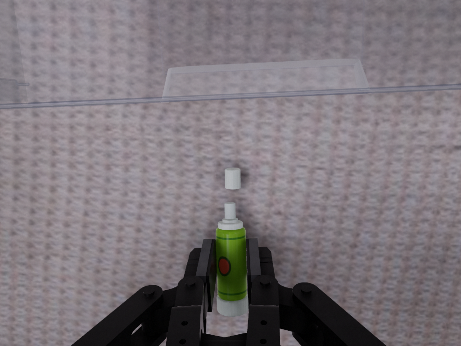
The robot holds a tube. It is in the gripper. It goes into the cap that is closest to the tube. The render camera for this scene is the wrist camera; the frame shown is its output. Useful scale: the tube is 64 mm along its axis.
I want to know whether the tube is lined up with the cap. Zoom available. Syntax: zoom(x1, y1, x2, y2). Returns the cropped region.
zoom(200, 170, 300, 270)
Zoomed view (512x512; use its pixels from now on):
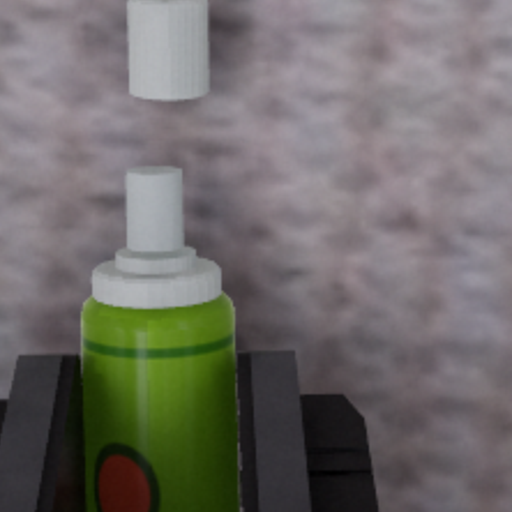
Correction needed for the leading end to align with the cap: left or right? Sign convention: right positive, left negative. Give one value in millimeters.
1.9
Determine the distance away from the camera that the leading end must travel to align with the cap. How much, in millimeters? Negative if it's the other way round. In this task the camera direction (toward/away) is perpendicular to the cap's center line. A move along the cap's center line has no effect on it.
4.8
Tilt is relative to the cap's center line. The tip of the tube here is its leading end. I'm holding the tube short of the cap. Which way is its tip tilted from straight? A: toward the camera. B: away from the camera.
B
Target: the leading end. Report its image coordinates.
(153, 170)
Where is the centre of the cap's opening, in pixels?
(169, 90)
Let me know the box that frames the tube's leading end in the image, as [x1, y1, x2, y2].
[125, 165, 182, 174]
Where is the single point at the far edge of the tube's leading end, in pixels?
(153, 166)
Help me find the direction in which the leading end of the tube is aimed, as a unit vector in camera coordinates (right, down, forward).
[-0.03, -1.00, -0.07]
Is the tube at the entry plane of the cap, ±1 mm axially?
no
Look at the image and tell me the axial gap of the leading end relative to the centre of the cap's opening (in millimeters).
8.1
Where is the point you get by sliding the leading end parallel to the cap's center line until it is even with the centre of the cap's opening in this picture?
(152, 100)
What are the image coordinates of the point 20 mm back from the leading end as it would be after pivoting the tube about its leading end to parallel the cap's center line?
(156, 337)
